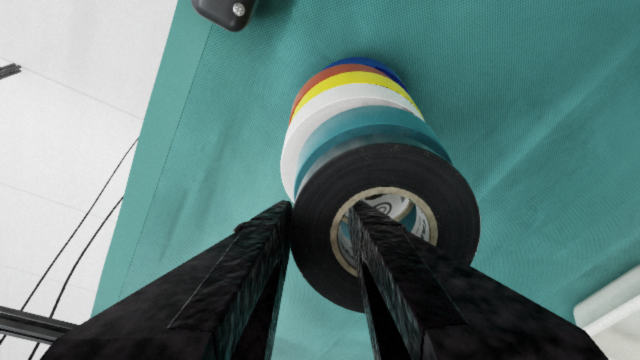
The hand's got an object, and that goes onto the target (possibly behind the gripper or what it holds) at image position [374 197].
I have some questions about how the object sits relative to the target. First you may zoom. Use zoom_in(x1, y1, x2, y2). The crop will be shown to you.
zoom_in(210, 40, 530, 360)
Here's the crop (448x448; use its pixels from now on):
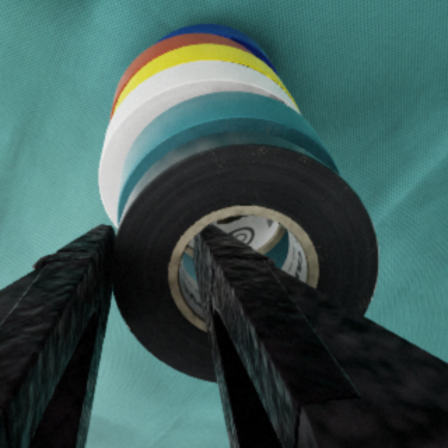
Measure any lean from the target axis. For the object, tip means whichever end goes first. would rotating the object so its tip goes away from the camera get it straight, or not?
no
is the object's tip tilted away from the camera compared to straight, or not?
yes
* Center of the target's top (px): (229, 221)
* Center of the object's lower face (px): (233, 245)
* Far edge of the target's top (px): (246, 298)
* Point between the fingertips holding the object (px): (154, 235)
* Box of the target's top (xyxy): [117, 116, 344, 299]
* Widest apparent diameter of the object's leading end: 233 px
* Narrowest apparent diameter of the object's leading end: 212 px
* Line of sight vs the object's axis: 25 degrees
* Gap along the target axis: 12 mm
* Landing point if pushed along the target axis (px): (228, 221)
